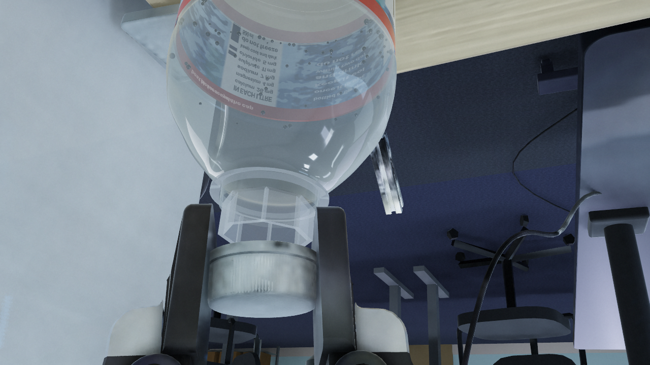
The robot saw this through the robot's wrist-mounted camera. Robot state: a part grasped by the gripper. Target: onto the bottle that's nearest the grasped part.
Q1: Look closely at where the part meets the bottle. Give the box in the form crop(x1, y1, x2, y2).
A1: crop(160, 160, 350, 350)
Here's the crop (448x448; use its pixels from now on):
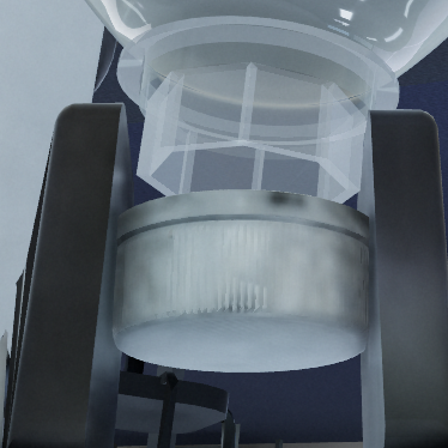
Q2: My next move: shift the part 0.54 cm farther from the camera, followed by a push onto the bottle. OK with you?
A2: No. That move goes the wrong way. Swing the part's tail end 4° left, pivoting on its leading end. Shift the part 0.54 cm closer to the camera. Then slide it straight on.
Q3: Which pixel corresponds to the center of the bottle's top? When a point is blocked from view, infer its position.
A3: (248, 182)
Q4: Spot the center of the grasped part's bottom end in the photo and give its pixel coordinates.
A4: (246, 233)
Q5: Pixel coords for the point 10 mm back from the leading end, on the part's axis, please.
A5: (243, 325)
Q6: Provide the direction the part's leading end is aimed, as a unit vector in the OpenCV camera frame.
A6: [-0.02, -0.90, 0.44]
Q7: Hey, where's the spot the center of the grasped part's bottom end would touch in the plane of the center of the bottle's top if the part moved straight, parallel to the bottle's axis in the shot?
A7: (250, 200)
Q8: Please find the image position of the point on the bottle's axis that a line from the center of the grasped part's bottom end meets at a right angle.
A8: (244, 216)
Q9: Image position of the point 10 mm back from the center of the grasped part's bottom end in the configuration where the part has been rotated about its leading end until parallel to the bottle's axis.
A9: (236, 325)
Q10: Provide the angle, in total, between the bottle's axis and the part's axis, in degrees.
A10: 4°
